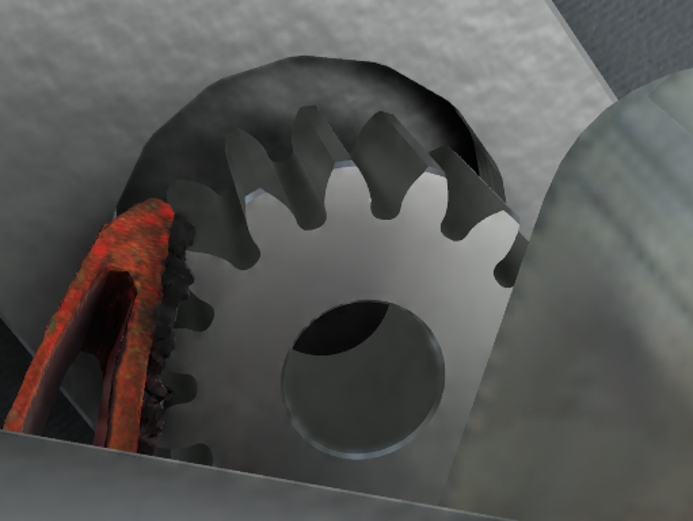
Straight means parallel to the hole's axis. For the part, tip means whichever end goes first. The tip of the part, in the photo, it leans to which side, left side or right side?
left
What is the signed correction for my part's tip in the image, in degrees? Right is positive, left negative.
3°
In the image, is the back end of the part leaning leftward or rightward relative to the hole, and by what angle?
Rightward, 3°
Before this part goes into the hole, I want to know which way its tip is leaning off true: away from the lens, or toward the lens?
Away from the lens
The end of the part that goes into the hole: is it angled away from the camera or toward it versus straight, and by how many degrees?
Away from the camera, 2°
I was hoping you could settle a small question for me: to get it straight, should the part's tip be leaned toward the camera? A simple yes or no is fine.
Yes
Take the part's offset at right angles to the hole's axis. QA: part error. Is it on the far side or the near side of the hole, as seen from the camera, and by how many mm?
Far side, 3.0 mm
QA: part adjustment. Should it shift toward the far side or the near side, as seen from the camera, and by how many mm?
Near side, 3.0 mm
